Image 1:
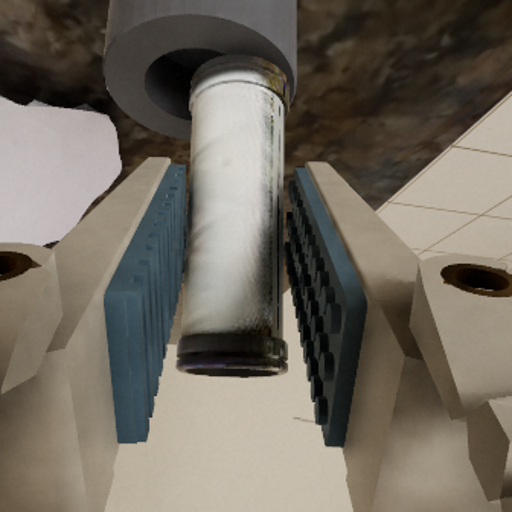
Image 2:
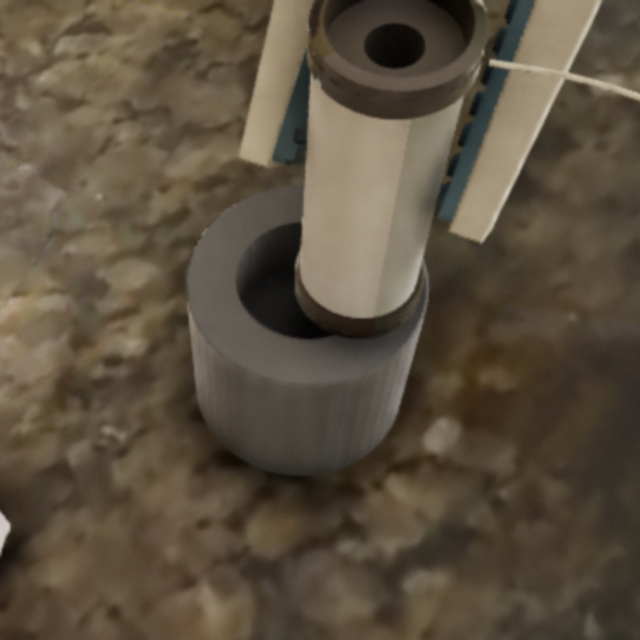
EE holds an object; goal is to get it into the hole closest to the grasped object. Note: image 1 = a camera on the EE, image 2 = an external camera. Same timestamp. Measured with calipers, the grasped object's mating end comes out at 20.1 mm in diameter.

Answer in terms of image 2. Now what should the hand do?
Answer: Swing the object's tail end 2° to the far side, pivoting on its leading end. Move the object 8.3 mm left. Then guide it straight in.
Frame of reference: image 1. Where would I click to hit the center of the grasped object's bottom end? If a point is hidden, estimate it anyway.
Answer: [239, 86]
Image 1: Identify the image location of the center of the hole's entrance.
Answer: [200, 89]
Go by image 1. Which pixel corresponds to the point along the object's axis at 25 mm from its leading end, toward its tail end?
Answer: [237, 199]
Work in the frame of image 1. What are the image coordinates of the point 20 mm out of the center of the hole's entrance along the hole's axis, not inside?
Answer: [195, 175]
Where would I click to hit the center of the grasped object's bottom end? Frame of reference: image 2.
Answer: [356, 287]
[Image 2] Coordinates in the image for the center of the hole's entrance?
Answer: [306, 278]
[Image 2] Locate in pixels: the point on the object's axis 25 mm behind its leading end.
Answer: [371, 196]
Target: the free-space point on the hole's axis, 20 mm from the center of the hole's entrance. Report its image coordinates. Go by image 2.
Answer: [312, 204]
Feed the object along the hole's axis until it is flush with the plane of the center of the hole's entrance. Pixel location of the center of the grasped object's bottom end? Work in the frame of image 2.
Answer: [356, 288]
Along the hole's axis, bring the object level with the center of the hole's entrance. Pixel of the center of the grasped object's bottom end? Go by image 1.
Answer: [239, 85]
